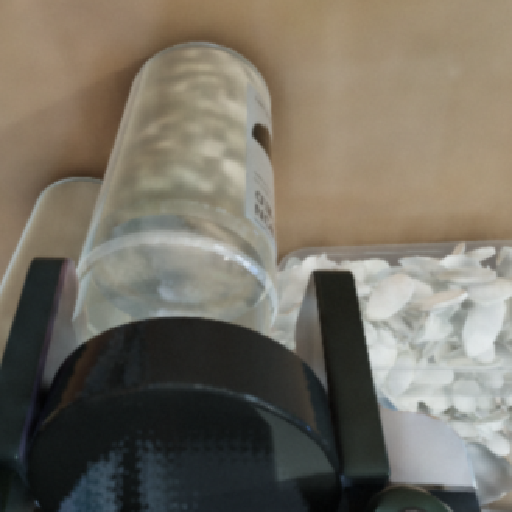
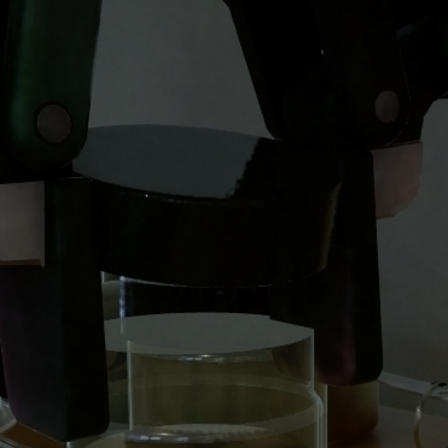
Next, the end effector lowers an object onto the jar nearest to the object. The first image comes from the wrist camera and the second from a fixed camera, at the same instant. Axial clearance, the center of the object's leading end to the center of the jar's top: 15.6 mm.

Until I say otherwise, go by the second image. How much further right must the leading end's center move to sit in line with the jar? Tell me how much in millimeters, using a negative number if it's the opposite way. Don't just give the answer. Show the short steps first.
Leading end at (187, 239), jar at (192, 330)
Gap along the axis ≈ 15.6 mm
Pushed straight on, it lands at (188, 340)
Its miss has a component of 3.8 px left
Scale that way ≈ 6.32 px/mm
Offset = 3.8 / 6.32 = 0.6 mm
Answer: 0.6
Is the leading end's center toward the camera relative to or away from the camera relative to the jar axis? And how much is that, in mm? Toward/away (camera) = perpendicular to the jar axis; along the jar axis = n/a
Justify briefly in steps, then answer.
The second image: leading end at (187, 239), jar at (192, 330)
The first image: leading end at (188, 421), jar at (167, 359)
Let g be the gap along the axis, d the offset away from the second image's camera, and s the offset to the right in the second image
s ≈ -0.6 mm
In the second image it looks 13.8 mm out along the axis: 0.99 g + 0.16 d = 13.8
In the first image it looks 4.8 mm across the axis (right is positive): -0.43 d - 0.9 s = 4.8
Solving: g = 15.5 mm, d = -9.9 mm
Answer: 9.9 mm toward
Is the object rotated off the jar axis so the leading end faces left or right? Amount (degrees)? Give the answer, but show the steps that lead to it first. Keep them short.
Leading end at (187, 239)
10 mm back along its center line: (192, 174)
If it were straight, that would be at (185, 172)
The difference has a component of 6.5 px right
At about 6.7 px/mm, that's 6.5 / 6.7 = 1.0 mm
Its rear end leans asin(1.0 / 10) = 6° that way, so its leading end points left
Answer: 6 degrees left
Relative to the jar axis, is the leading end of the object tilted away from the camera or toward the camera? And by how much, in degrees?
12 degrees away
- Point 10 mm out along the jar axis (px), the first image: (159, 409)
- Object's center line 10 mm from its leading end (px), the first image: (183, 479)
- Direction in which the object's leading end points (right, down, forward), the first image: [0.06, -0.53, 0.84]
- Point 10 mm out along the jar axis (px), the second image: (191, 268)
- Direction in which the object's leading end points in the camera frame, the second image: [-0.10, 0.90, 0.43]
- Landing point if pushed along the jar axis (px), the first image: (197, 337)
